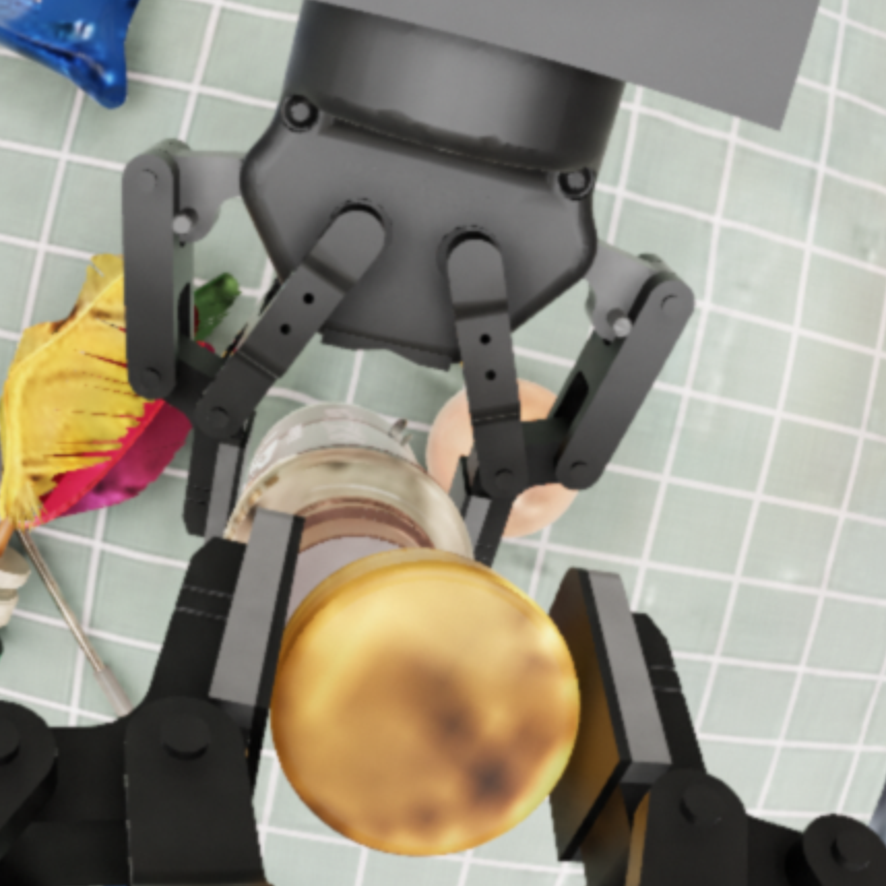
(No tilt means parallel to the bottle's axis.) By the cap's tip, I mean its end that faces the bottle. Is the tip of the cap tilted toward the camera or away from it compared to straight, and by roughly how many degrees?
Away from the camera, 7.5°

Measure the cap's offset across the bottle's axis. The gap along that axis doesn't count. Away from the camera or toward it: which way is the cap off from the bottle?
toward

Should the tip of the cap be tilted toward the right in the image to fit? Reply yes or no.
yes

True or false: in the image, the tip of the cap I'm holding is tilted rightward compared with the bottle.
False

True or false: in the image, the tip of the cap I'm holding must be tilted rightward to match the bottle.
True

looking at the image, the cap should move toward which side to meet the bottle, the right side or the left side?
the left side

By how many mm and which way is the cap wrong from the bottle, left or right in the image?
7 mm right

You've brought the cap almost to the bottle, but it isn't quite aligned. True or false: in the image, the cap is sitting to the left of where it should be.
False
